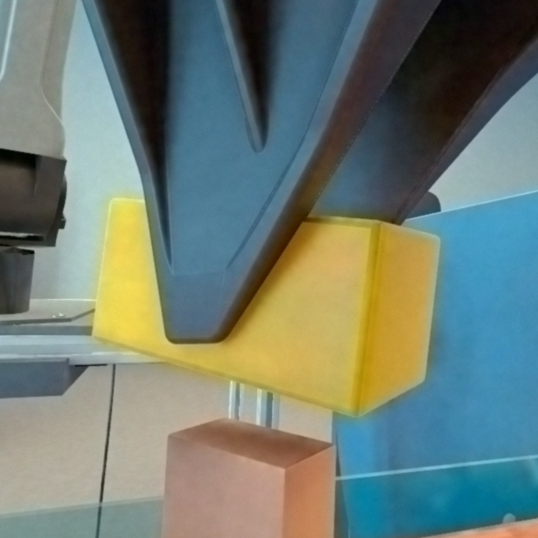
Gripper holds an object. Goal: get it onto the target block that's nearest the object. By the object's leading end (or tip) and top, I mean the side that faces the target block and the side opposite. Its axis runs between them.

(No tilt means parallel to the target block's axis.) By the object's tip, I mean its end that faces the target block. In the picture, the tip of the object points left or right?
left

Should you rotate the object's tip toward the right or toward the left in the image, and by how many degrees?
Toward the right, 5°

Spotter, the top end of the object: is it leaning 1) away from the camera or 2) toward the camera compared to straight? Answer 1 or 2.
2

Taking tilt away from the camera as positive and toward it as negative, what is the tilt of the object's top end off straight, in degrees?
-4°
